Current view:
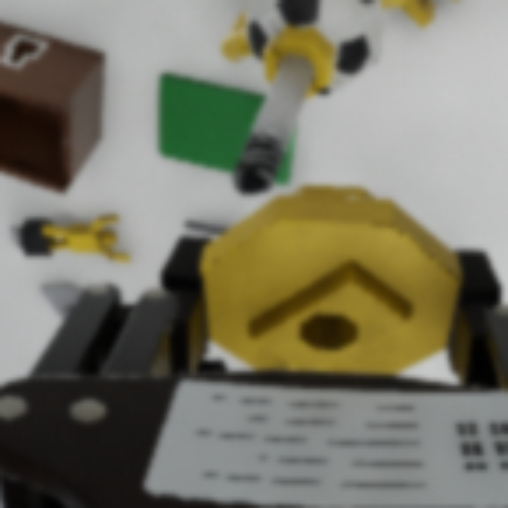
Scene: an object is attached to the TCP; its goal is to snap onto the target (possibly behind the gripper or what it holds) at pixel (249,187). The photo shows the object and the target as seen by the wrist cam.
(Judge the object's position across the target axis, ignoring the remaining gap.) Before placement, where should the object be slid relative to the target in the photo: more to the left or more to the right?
It should be slid more to the left.
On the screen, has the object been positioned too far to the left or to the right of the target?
It has been positioned too far to the right.
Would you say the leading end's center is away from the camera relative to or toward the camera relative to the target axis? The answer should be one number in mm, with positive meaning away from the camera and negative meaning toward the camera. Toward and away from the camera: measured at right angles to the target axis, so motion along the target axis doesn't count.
-11.8
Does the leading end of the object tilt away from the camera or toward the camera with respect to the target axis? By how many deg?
away, 2.7 deg
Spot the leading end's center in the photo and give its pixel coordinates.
[331, 235]
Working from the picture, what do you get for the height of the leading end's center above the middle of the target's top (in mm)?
18.8 mm
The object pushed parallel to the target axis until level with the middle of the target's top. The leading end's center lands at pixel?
[345, 179]
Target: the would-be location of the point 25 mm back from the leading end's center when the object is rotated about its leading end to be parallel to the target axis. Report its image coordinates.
[307, 325]
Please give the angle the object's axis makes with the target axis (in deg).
9.0 deg
